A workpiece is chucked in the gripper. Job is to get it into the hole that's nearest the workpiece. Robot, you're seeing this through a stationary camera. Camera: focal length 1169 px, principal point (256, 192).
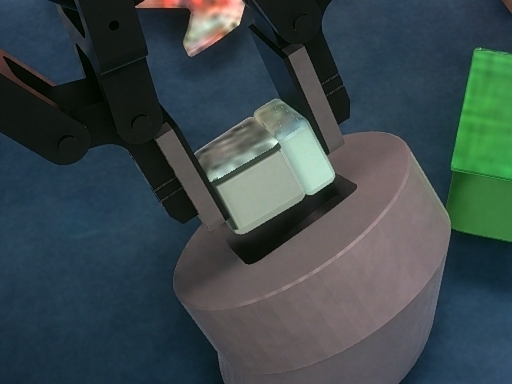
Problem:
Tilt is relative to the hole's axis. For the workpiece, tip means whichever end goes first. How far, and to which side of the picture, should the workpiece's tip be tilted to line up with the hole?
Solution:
4° to the right

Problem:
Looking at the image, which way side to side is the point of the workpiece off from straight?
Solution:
Left

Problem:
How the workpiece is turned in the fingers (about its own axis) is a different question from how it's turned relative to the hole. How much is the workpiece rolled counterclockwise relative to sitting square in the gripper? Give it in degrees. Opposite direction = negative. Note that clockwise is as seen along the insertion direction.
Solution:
-1

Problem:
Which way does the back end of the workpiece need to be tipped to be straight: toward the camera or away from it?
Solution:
The back end needs to be tipped away from the camera.

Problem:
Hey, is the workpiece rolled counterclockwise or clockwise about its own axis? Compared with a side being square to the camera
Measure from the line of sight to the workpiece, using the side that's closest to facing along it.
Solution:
Counterclockwise

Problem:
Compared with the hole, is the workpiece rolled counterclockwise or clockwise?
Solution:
Clockwise

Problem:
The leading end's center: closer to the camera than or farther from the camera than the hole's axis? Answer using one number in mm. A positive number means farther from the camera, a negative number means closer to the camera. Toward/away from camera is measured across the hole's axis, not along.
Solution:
0.0

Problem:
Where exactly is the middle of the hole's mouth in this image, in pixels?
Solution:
(287, 214)

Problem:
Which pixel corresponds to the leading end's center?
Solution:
(276, 195)

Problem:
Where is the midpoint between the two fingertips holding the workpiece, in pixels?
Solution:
(256, 157)

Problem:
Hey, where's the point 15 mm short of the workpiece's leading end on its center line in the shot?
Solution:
(252, 153)

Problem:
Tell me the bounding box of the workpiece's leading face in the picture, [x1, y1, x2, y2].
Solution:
[223, 153, 337, 236]

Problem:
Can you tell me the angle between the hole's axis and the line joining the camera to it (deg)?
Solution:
66

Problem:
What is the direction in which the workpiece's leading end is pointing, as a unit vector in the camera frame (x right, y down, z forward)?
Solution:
[0.44, 0.78, 0.45]

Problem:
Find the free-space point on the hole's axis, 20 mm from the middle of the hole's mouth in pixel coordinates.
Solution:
(251, 159)

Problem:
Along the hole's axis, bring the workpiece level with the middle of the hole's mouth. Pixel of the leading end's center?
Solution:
(288, 213)

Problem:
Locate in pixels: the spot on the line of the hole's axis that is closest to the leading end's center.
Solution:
(275, 196)

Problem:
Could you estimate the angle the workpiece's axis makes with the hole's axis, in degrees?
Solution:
6
